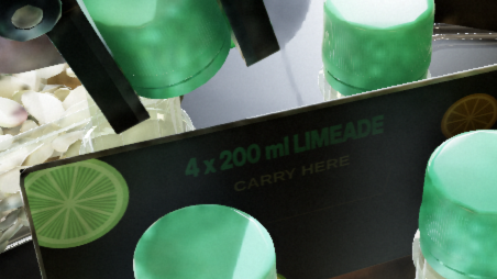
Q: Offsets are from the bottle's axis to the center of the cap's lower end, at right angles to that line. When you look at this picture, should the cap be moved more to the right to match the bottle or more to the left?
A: left

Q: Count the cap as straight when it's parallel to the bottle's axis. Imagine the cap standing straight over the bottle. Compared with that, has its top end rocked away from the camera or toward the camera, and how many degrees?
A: Toward the camera, 10 degrees.

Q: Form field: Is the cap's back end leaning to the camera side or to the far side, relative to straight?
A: The back end leans 10° to the camera side.

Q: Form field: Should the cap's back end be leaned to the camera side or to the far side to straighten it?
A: The back end should be leaned 10° to the far side.

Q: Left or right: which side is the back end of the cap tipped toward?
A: Left

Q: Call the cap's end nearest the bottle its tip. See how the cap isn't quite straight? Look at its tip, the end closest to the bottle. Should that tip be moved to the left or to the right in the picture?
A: Left

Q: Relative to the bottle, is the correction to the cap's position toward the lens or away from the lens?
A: Away from the lens

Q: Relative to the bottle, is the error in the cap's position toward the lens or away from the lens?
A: Toward the lens

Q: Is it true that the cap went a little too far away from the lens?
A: No
